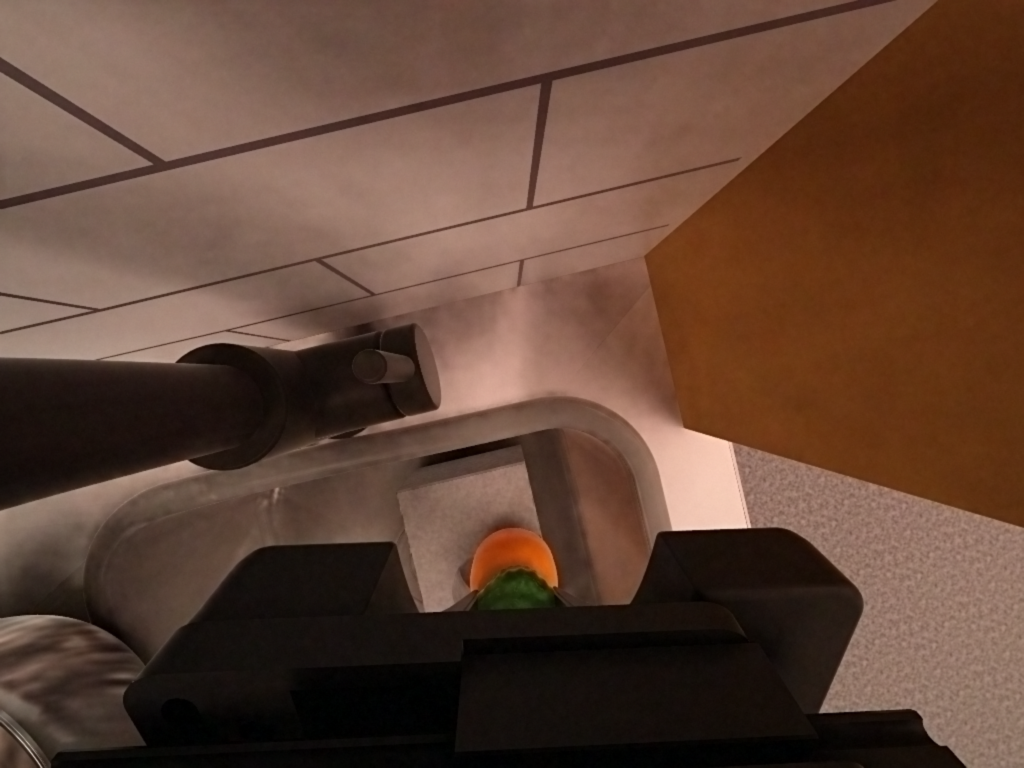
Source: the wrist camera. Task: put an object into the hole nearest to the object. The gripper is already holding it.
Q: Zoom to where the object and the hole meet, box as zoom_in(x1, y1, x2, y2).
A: zoom_in(430, 470, 670, 710)
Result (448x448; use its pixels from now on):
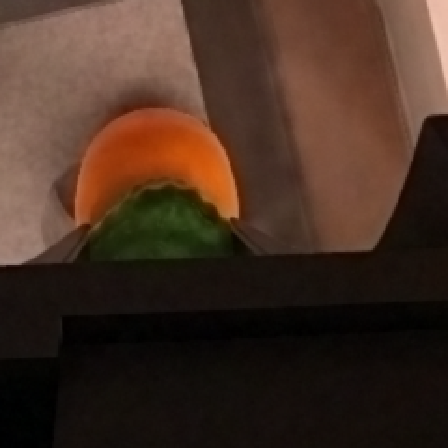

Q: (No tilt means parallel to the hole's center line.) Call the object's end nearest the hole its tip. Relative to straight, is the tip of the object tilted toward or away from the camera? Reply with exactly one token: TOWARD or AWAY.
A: AWAY

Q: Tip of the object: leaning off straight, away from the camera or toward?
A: Away

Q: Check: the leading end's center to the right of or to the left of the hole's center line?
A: right

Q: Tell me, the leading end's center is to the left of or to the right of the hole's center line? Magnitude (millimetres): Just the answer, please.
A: right, 10.1 mm

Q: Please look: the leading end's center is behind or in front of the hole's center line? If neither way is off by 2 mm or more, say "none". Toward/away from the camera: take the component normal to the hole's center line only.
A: in front
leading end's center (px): [155, 182]
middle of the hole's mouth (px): [114, 223]
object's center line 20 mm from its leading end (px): [157, 223]
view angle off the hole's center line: 30°

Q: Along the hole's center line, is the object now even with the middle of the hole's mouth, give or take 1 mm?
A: no
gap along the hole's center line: 10.1 mm
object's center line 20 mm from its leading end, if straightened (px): [157, 230]
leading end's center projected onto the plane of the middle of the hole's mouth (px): [155, 162]
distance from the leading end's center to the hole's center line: 19.1 mm
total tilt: 4°
